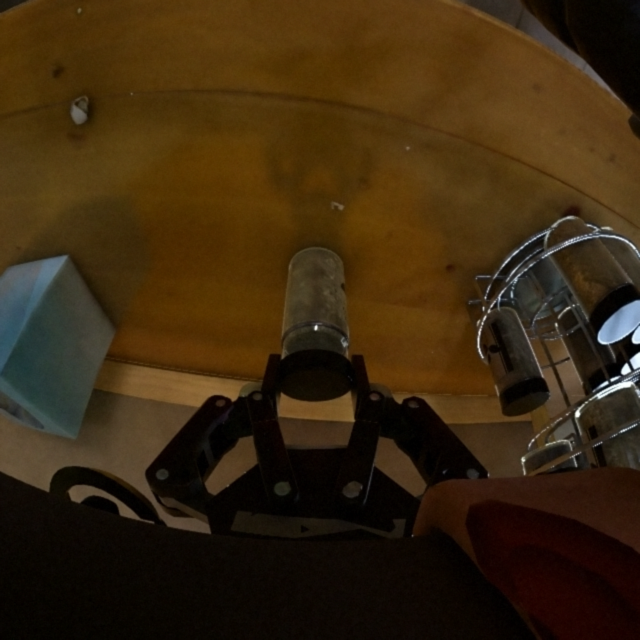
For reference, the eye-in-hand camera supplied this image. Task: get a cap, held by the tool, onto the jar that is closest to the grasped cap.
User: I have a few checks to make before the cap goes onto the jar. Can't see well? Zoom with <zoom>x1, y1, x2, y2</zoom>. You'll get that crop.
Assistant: <zoom>260, 290, 380, 410</zoom>
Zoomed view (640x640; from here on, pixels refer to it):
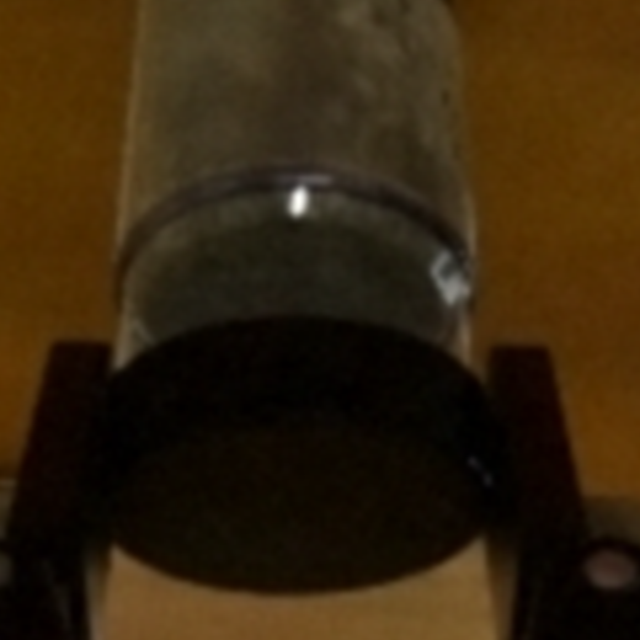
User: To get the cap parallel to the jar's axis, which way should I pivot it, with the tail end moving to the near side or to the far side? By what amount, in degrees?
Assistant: 4° to the near side
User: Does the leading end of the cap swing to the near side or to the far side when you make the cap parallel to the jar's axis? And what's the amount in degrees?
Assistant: 4° to the far side
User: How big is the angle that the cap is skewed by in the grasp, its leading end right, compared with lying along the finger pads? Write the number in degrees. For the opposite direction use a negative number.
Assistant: -1
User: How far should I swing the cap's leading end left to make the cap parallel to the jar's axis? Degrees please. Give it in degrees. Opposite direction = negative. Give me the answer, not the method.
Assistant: -1
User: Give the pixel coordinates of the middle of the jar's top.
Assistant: (293, 376)
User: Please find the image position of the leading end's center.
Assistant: (293, 420)
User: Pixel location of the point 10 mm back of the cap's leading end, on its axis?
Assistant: (294, 498)
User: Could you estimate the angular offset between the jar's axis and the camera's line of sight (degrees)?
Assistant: 56
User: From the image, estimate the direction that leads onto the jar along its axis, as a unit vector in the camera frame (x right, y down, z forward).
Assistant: [0.00, -0.75, 0.66]
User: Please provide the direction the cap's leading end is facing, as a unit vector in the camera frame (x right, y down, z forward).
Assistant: [-0.02, -0.79, 0.61]
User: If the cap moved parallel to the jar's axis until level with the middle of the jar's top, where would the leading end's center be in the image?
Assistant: (293, 387)
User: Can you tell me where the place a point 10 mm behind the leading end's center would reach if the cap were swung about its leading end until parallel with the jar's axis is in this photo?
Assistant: (292, 495)
